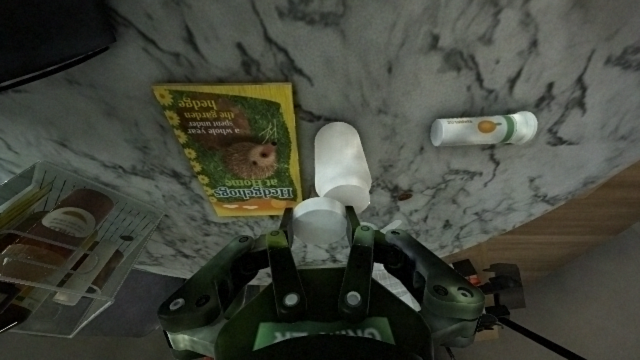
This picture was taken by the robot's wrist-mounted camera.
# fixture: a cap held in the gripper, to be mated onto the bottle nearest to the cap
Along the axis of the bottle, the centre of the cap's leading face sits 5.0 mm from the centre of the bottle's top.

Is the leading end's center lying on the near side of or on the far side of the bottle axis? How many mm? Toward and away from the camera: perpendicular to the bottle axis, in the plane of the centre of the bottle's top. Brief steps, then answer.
Leading end at x=319, y=216, bottle at x=345, y=201
Gap along the axis ≈ 5.0 mm
Pushed straight on, it lands at x=319, y=212
Its miss has a component of 8.1 px to the far side
Scale that way ≈ 0.75 px/mm
Offset = 8.1 / 0.75 = 10.8 mm
Answer: Far side, 10.8 mm
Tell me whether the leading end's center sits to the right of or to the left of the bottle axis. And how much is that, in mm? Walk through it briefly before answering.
Leading end at x=319, y=216, bottle at x=345, y=201
Gap along the axis ≈ 5.0 mm
Pushed straight on, it lands at x=319, y=212
Its miss has a component of 26.8 px left
Scale that way ≈ 1.16 px/mm
Offset = 26.8 / 1.16 = 23.1 mm
Answer: Left, 23.1 mm
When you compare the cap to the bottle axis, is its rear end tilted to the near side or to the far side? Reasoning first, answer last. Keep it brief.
Leading end at x=319, y=216
10 mm back along its center line: x=320, y=225
If it were straight, that would be at x=320, y=226
The difference has a component of 0.4 px to the near side
At about 0.71 px/mm, that's 0.4 / 0.71 = 0.6 mm
Its rear end leans asin(0.6 / 10) = 3° that way, so its leading end points to the far side
Answer: Near side
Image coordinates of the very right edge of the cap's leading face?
x=347, y=214
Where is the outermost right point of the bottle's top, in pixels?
x=370, y=199
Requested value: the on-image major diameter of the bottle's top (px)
49 px
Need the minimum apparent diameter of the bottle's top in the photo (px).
32 px
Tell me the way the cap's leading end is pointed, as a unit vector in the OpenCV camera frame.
[-0.03, -0.63, 0.77]
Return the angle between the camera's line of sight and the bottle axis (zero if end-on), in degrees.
49°
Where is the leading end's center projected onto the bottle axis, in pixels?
x=346, y=206
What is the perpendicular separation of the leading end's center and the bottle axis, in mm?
25.5 mm
